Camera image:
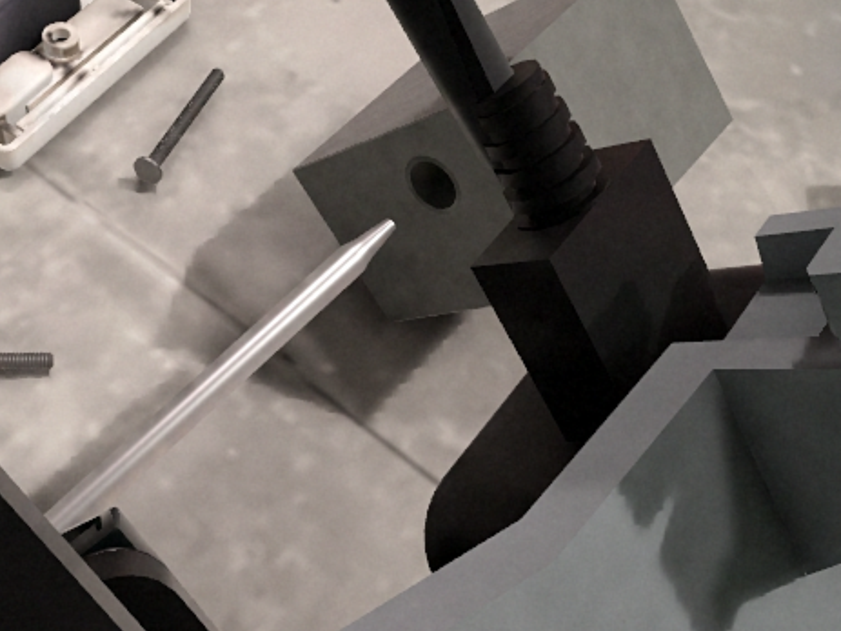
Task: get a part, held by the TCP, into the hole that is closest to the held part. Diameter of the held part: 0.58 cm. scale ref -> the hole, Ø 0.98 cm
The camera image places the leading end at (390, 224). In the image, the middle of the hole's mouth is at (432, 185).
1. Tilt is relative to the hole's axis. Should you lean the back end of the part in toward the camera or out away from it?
toward
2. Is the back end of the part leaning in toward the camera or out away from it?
away
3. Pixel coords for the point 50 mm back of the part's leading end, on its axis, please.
(182, 413)
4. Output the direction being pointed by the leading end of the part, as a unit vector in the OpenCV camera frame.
[0.70, -0.66, 0.27]
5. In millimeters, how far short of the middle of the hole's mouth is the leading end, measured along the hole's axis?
12.4 mm
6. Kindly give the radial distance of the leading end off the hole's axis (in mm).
0.2 mm
